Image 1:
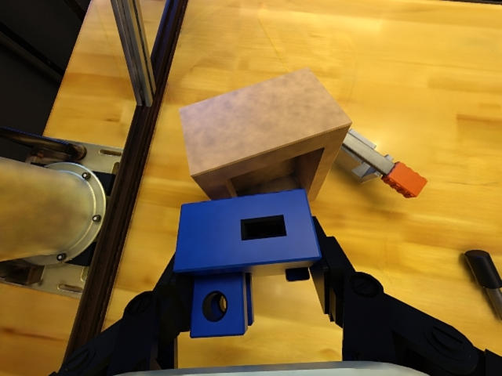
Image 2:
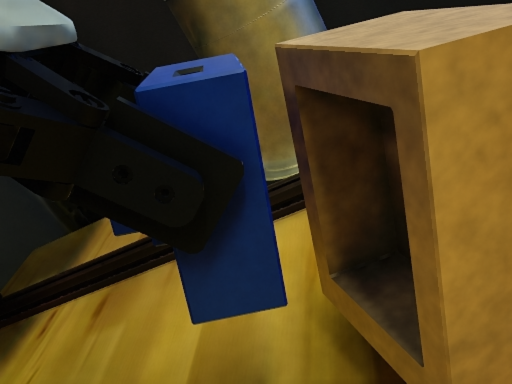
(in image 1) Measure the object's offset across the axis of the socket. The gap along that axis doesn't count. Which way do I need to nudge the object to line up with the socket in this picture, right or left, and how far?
Right, 23 mm
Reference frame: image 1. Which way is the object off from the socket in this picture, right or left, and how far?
Left, 23 mm
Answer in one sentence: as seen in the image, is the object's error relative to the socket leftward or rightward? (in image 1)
Its error is leftward.
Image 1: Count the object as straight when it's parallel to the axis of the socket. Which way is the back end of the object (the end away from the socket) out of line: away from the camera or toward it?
Toward it
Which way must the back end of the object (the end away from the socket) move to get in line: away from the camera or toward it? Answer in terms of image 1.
Away from the camera
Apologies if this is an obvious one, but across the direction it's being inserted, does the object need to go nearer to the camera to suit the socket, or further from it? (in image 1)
further
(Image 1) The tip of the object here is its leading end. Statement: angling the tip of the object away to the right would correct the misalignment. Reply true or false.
false
